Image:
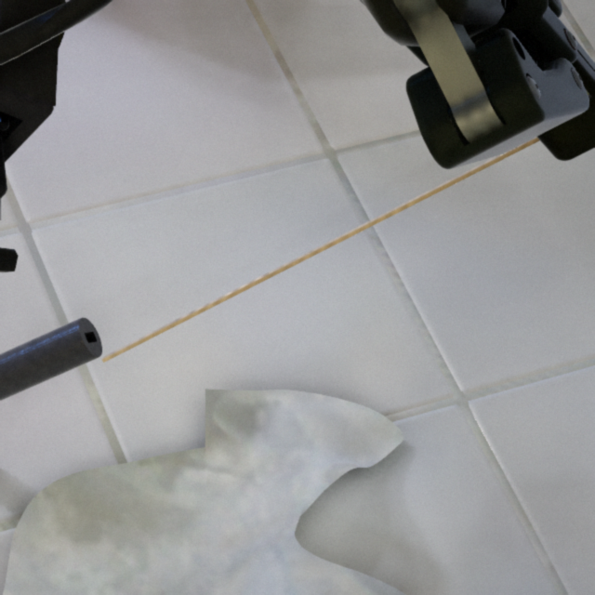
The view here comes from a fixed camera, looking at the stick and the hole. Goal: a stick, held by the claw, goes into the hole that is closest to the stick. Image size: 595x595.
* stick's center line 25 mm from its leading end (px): (176, 322)
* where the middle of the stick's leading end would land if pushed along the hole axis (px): (97, 362)
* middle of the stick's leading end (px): (104, 359)
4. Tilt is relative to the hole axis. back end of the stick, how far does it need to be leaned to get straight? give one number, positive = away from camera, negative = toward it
+2°
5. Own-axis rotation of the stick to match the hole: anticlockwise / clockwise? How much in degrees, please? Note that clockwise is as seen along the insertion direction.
Unclear from this view: probably between 34° clockwise and 5° clockwise. A closer look or another angle would help.
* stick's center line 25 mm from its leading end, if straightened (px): (179, 326)
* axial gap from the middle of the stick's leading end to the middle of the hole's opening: 2 mm
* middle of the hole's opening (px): (90, 337)
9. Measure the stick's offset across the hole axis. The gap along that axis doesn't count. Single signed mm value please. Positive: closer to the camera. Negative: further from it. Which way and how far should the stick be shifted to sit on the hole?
-3
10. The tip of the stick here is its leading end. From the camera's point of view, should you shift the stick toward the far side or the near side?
The far side
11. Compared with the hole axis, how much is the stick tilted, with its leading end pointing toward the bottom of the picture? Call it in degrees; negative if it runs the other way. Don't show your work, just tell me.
3
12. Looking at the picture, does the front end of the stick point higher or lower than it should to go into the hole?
lower
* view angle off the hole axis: 67°
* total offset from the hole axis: 8 mm
